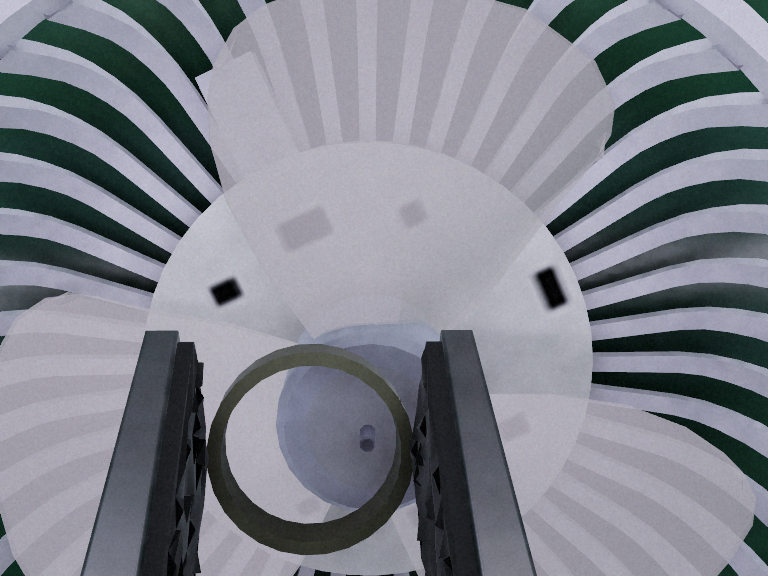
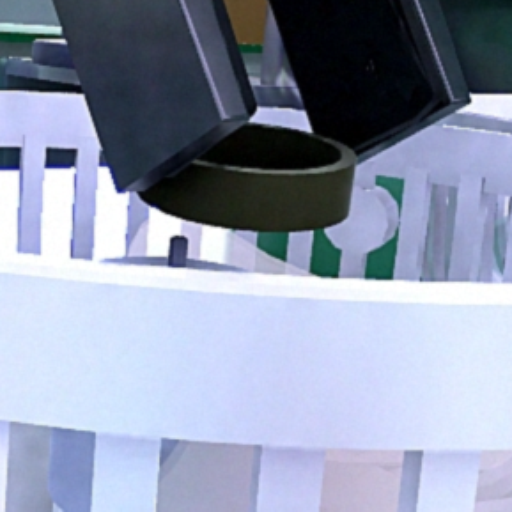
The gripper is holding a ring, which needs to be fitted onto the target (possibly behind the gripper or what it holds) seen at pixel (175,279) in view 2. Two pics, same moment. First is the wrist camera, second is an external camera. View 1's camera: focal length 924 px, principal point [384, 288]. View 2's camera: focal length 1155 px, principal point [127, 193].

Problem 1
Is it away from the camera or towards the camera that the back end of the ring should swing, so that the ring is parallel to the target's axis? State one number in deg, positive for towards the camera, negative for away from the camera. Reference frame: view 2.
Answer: -7
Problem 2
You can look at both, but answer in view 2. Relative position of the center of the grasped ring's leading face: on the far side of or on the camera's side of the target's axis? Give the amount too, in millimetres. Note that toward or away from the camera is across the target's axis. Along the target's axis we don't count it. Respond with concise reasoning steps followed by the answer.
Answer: View 2: leading end at [242, 198], target at [175, 279]
View 1: leading end at [311, 440], target at [371, 428]
Let g be the gap along the axis, d the offset away from view 2's camera, and s the offset to the right in view 2
s ≈ 8.0 mm
In view 2 it looks 11.5 mm out along the axis: 0.97 g + 0.22 d - 0.01 s = 11.5
In view 1 it looks -8.7 mm across the axis (right is positive): -0.65 d - 0.76 s = -8.7
Solving: g = 11.0 mm, d = 4.0 mm
Final answer: far side, 4.0 mm
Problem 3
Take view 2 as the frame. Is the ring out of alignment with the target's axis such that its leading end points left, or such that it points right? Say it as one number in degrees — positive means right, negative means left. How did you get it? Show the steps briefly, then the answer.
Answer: Leading end at [242, 198]
10 mm back along its center line: [250, 125]
If it were straight, that would be at [248, 124]
The difference has a component of 1.4 px right
At about 7.59 px/mm, that's 1.4 / 7.59 = 0.2 mm
Its back end leans asin(0.2 / 10) = 1° that way, so its leading end points left
Final answer: -1
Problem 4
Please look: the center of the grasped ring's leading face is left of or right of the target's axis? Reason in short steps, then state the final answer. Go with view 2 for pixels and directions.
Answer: Leading end at [242, 198], target at [175, 279]
Gap along the axis ≈ 10.9 mm
Pushed straight on, it lands at [235, 277]
Its miss has a component of 60.0 px right
Scale that way ≈ 7.47 px/mm
Offset = 60.0 / 7.47 = 8.0 mm
Final answer: right
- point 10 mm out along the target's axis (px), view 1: [371, 452]
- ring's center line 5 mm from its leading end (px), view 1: [311, 450]
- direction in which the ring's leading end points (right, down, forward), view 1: [-0.08, -0.09, 0.99]
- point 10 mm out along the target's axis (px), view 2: [181, 205]
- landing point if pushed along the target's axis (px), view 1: [315, 415]
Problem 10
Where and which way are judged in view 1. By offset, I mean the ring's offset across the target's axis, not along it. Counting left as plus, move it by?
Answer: -8.9 mm
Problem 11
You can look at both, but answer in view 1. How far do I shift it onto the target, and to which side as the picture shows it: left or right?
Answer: 8.9 mm to the right
